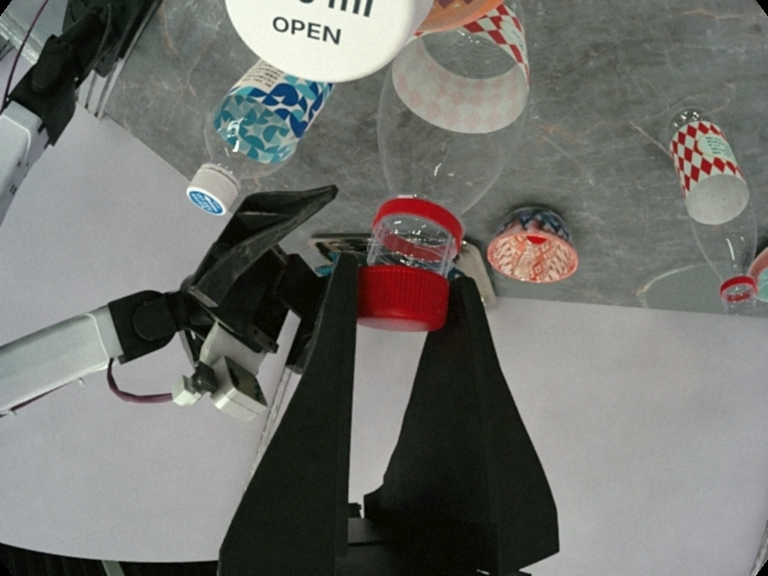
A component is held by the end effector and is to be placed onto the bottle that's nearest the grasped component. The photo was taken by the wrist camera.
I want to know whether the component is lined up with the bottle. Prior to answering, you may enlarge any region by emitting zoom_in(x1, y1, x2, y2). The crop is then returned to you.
zoom_in(320, 180, 500, 360)
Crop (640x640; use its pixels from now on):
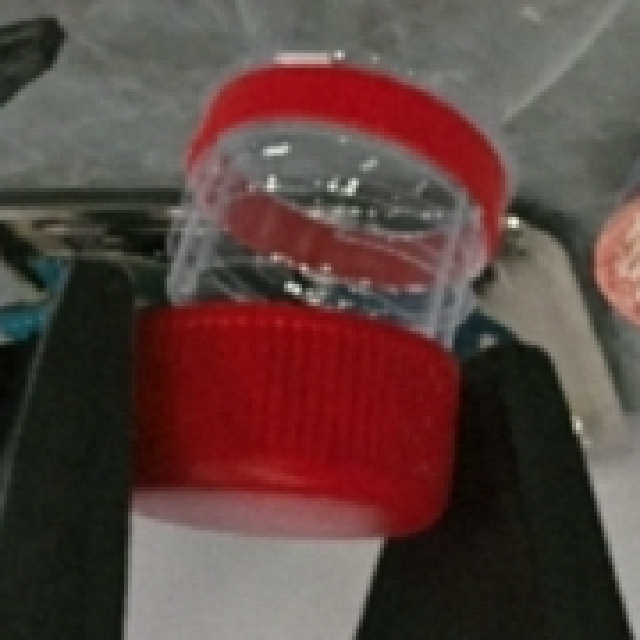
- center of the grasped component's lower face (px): [281, 361]
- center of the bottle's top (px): [304, 329]
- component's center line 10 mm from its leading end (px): [272, 483]
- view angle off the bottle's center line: 67°
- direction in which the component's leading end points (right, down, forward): [0.09, -0.96, 0.26]
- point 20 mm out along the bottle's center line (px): [236, 555]
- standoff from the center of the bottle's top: 4.1 mm
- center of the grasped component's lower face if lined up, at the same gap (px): [291, 373]
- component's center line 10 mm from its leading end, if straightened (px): [246, 476]
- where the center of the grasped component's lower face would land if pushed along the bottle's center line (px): [295, 317]
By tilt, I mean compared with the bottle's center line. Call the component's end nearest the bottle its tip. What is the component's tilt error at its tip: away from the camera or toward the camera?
The tip is off by 4° toward the camera.
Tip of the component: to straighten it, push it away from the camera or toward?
Away
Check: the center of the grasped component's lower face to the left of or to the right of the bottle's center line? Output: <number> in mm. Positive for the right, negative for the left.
-1.0
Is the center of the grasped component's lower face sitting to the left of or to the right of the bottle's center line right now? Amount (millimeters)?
left, 1.0 mm
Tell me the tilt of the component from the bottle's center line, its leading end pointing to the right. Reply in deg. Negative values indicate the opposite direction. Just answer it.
-12
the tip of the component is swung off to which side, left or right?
left
